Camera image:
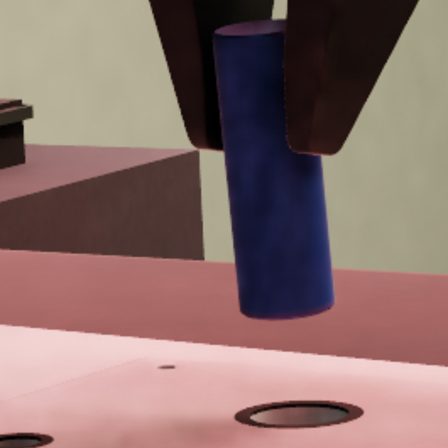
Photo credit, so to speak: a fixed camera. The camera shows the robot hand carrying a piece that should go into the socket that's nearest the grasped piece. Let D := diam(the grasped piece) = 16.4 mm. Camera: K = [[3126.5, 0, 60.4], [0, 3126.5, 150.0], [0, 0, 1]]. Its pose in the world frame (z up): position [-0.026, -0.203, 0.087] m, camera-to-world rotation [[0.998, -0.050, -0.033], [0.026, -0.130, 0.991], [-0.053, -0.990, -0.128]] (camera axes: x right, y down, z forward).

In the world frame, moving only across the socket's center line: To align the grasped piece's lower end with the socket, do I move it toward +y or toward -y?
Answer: -y
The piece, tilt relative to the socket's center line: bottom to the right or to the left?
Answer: right
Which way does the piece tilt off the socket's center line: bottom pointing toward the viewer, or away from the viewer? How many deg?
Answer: away, 3.4°
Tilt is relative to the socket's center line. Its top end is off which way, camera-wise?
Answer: Toward the camera.
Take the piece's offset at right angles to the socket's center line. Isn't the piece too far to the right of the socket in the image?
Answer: No
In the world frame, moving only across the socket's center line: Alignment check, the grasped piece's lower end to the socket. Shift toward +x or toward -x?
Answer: +x
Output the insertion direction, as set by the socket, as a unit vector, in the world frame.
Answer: [0.00, 0.00, -1.00]
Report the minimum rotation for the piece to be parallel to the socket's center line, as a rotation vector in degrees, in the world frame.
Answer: [-3, 3, 0]
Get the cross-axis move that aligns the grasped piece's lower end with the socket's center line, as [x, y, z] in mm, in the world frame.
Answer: [1.0, -2.7, 0.0]
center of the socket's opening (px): [298, 414]
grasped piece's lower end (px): [287, 308]
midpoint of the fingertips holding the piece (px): [273, 153]
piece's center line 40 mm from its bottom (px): [265, 79]
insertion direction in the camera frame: [0.05, 0.99, 0.13]
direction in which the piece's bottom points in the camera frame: [0.11, 0.98, 0.18]
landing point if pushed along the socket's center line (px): [292, 410]
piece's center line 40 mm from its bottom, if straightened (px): [277, 76]
